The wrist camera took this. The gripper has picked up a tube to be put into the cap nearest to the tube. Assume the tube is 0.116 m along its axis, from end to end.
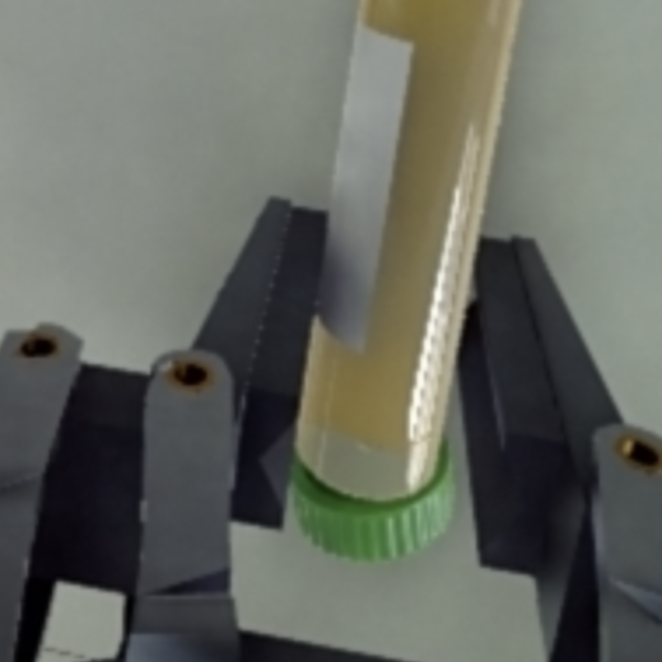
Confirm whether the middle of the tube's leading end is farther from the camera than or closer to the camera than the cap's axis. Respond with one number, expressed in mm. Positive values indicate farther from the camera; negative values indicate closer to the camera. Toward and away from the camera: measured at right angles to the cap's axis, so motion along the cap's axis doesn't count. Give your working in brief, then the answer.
Leading end at [365, 448], cap at [368, 453]
Gap along the axis ≈ 10.2 mm
Pushed straight in, it lands at [370, 494]
Its miss has a component of 40.5 px closer to the camera
Scale that way ≈ 3.47 px/mm
Offset = 40.5 / 3.47 = 11.7 mm
=> -11.7
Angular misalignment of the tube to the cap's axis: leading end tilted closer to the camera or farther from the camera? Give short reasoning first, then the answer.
If it were straight, the tube would be seen about 53° from end-on
It's seen about 52° from end-on
Its tail end leans 53 - 52 = 1° closer to the camera, so its leading end points farther from the camera
=> Farther
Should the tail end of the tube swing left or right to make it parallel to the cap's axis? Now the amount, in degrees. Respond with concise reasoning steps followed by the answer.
Leading end at [365, 448]
50 mm back along its center line: [403, 213]
If it were straight, that would be at [339, 209]
The difference has a component of 63.6 px right
At about 5.42 px/mm, that's 63.6 / 5.42 = 11.7 mm
Its tail end leans asin(11.7 / 50) = 14° that way, so its leading end points left
=> Left, 14°
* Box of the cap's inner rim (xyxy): [301, 411, 434, 502]
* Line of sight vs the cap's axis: 52°
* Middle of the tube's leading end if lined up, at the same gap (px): [363, 410]
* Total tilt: 14°
